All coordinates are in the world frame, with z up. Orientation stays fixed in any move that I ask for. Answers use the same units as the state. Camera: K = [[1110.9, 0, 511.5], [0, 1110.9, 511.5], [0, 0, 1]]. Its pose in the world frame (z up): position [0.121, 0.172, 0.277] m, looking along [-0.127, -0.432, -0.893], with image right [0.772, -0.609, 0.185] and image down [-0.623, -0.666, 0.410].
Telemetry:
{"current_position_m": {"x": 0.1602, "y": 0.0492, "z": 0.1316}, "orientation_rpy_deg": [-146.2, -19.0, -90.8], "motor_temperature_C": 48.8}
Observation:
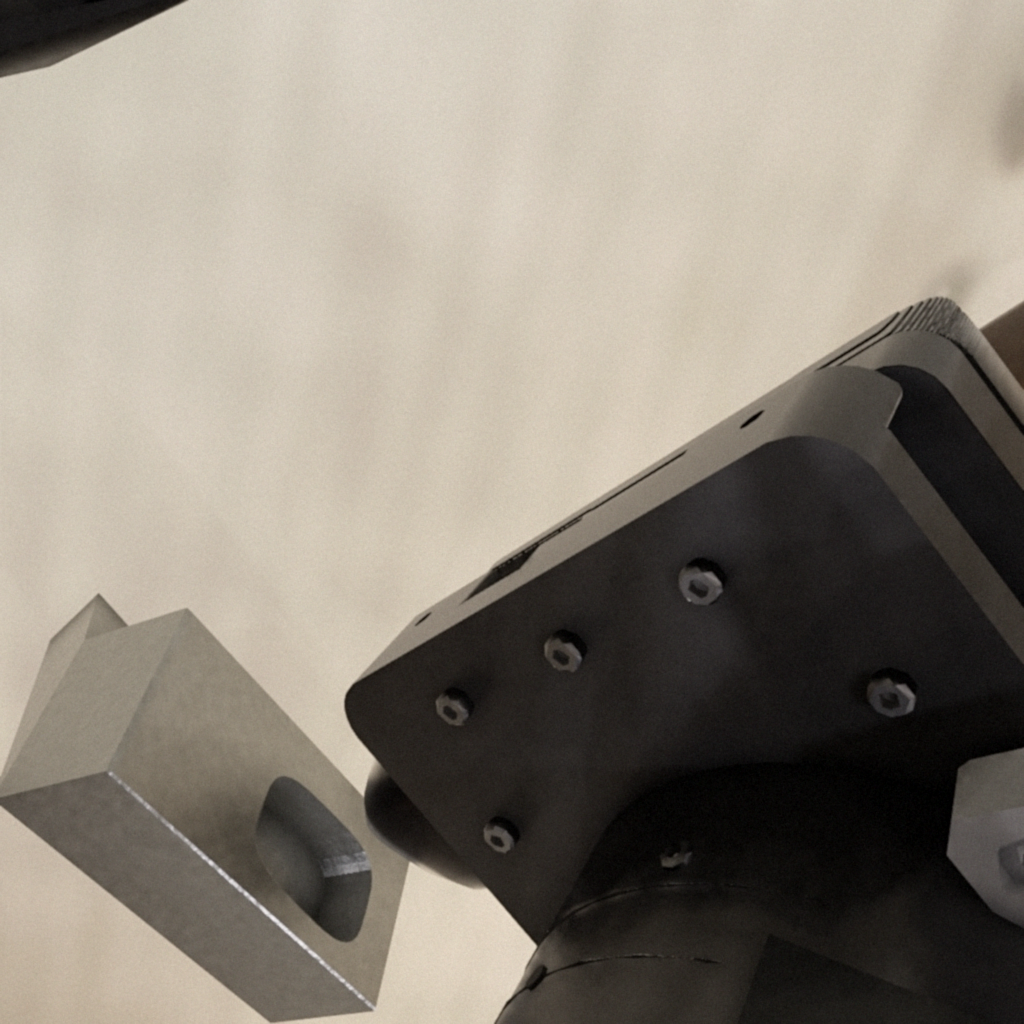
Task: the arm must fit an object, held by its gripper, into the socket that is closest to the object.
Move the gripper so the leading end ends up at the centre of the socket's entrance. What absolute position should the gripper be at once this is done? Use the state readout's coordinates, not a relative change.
{"x": 0.1446, "y": 0.0644, "z": 0.1391}

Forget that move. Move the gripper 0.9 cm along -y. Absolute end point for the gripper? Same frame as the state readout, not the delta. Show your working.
Now at {"x": 0.1602, "y": 0.0492, "z": 0.1316}
Move by {"x": 0.0000, "y": -0.0090, "z": 0.0000}
x: 0.1602 + 0.0000 = 0.1602
y: 0.0492 - 0.0090 = 0.0402
z: 0.1316 + 0.0000 = 0.1316
Final answer: {"x": 0.1602, "y": 0.0402, "z": 0.1316}

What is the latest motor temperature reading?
48.8 C
